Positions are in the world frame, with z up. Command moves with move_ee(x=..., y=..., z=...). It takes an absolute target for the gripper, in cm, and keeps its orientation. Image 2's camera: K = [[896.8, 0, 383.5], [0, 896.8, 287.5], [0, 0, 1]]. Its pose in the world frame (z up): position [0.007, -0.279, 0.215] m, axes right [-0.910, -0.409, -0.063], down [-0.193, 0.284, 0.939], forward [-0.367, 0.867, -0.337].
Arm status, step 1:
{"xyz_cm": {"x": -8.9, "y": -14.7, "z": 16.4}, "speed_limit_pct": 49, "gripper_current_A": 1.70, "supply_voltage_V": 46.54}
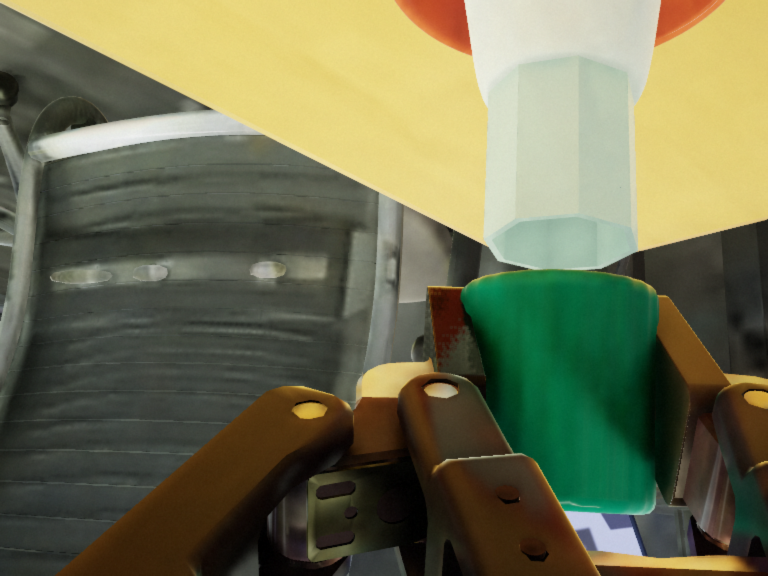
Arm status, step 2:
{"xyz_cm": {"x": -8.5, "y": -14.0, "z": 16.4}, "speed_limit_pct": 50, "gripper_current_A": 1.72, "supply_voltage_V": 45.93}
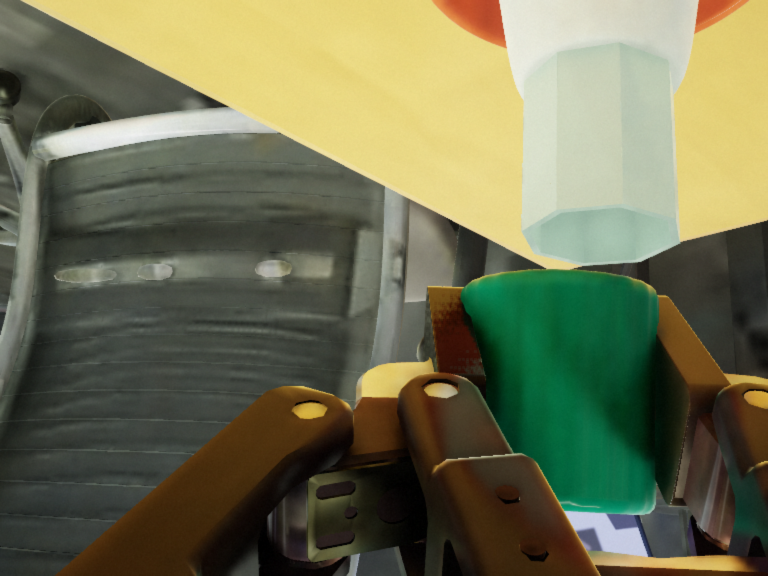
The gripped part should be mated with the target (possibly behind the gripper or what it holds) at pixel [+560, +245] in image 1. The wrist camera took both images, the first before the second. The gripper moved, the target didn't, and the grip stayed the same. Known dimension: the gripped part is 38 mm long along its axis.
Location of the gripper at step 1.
{"x": -8.9, "y": -14.7, "z": 16.4}
